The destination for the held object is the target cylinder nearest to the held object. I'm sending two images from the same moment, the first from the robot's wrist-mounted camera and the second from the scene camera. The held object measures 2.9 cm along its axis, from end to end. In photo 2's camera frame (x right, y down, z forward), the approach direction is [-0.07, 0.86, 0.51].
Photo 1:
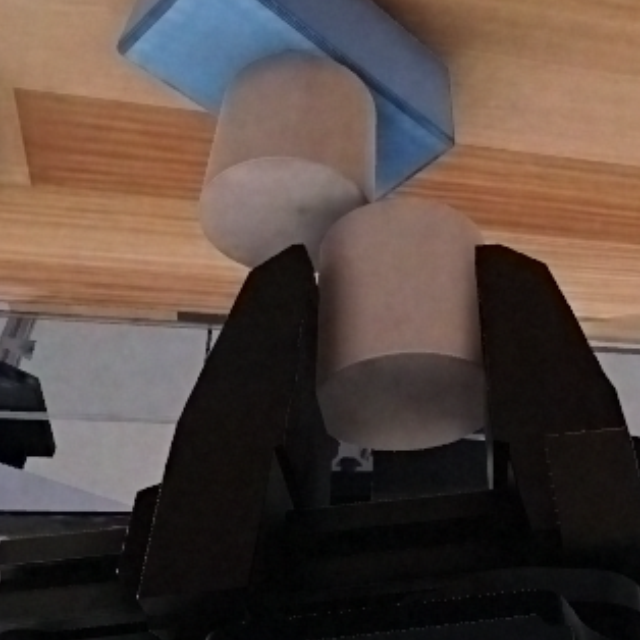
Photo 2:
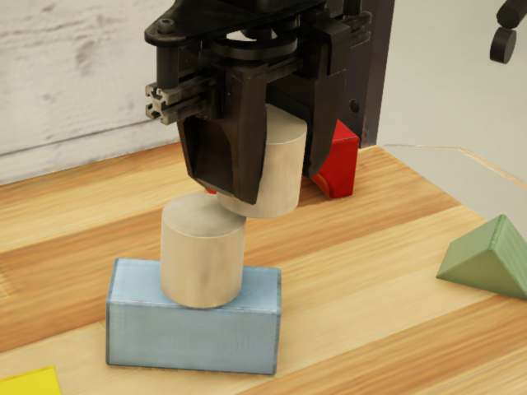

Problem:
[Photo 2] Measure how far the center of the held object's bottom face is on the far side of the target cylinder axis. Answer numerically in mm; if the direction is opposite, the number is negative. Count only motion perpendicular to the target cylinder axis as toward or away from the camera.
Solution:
+9.4
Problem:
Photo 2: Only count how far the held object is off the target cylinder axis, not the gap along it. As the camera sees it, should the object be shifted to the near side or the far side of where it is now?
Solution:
the near side
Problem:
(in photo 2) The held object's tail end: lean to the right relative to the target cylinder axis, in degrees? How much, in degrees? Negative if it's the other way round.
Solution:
+1
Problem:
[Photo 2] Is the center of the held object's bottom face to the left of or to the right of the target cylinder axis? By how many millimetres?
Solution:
Right, 17.7 mm
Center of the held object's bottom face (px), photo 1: (403, 253)
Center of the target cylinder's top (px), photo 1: (287, 222)
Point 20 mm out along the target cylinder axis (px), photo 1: (276, 320)
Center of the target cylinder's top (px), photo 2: (204, 213)
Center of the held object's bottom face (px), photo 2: (257, 197)
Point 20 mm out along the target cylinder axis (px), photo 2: (207, 162)
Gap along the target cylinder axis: 2.4 mm
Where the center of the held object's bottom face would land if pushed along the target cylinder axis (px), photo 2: (256, 203)
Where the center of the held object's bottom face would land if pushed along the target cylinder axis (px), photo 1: (403, 243)
